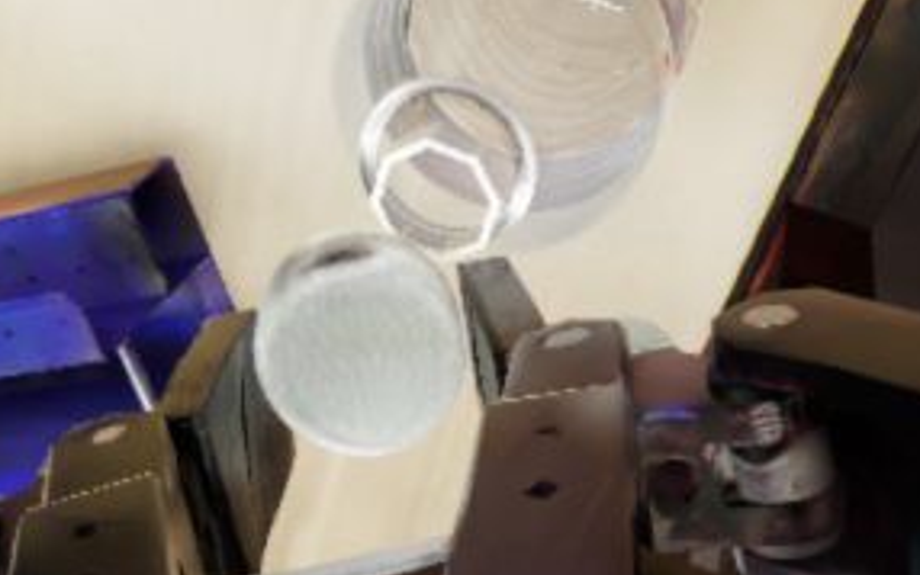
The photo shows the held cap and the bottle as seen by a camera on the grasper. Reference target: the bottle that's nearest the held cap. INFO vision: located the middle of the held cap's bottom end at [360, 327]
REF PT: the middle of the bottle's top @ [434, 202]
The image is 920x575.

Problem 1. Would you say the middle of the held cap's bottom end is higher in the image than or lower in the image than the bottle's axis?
Higher

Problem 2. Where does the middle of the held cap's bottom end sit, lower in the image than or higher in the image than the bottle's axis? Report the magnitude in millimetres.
1.6 mm higher

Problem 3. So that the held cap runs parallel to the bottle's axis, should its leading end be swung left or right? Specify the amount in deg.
15.8 degrees right

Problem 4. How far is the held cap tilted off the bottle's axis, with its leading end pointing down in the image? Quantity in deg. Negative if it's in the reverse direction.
12.2

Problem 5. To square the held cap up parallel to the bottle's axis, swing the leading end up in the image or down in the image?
Up
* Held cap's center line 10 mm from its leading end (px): [357, 351]
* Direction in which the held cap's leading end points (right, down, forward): [-0.02, -0.33, 0.94]
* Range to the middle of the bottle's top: 20.1 cm
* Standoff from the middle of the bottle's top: 44.1 mm
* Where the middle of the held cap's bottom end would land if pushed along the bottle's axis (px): [446, 194]
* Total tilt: 20.1 degrees
